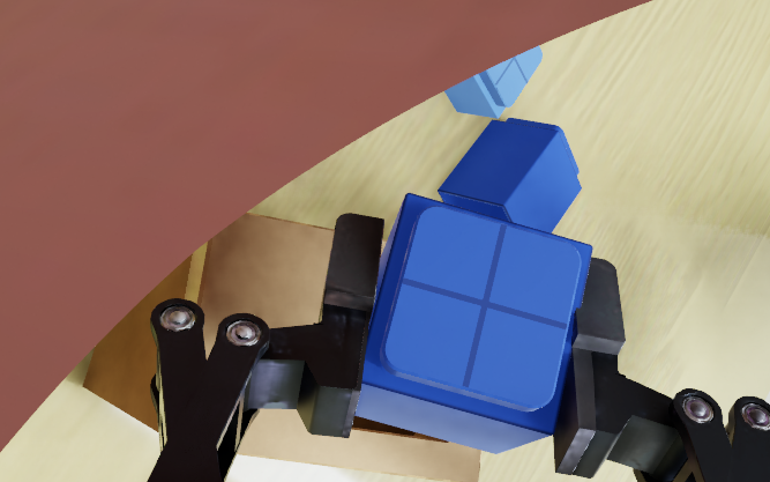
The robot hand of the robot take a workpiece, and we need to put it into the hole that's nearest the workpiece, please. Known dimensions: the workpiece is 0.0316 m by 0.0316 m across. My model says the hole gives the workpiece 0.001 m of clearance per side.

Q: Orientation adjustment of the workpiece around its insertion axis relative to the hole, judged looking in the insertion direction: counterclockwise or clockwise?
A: counterclockwise
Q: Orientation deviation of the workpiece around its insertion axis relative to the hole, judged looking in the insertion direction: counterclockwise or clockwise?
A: clockwise
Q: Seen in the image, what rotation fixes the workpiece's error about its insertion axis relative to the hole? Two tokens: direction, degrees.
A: anticlockwise 8
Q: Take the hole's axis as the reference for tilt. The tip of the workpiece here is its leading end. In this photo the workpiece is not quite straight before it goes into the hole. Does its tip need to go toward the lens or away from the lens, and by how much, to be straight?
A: Toward the lens, 9°
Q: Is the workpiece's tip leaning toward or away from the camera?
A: It's leaning away from the camera.
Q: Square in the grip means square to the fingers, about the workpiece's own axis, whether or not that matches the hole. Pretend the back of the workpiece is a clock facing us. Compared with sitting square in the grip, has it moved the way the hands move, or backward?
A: It has moved the way the hands move, 6°.
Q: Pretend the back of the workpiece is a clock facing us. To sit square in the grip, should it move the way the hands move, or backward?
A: It should move backward, 6°.
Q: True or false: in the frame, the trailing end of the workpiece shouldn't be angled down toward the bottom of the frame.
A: False
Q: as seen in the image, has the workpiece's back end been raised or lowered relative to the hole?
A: it's been raised.
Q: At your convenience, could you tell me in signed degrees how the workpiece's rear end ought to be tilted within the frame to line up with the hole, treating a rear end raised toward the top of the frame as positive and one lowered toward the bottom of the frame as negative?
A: -9°
